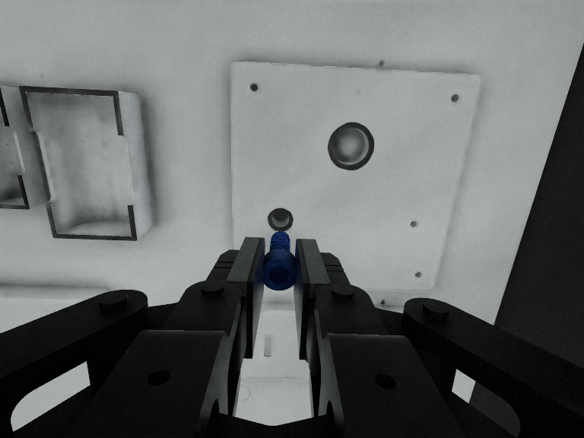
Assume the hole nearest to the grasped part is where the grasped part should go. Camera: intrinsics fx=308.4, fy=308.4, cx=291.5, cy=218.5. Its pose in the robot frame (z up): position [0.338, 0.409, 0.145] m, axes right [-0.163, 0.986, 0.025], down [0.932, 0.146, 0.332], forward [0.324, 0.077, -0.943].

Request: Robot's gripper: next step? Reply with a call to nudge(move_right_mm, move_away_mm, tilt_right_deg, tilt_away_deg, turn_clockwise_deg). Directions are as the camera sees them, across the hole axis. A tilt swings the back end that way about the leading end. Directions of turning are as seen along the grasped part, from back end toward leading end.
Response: nudge(-0.2, 0.2, 0, -2, 0)

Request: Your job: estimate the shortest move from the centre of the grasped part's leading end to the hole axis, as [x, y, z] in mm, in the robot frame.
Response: [0.2, -0.2, 0.0]

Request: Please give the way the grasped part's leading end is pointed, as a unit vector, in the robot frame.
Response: [-0.03, 0.00, -1.00]

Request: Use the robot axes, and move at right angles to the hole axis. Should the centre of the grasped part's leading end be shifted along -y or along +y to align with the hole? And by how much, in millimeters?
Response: 0.2 mm -y

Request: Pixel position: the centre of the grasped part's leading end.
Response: (280, 239)

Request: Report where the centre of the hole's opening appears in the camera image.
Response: (280, 219)

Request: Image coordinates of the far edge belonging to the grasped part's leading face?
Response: (280, 248)

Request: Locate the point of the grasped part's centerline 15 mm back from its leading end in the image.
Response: (279, 256)

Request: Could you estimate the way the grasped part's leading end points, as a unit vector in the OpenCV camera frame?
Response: [-0.02, -0.36, 0.93]

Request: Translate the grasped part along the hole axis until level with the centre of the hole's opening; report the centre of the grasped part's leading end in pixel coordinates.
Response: (281, 219)

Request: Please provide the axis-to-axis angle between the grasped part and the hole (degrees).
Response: 2
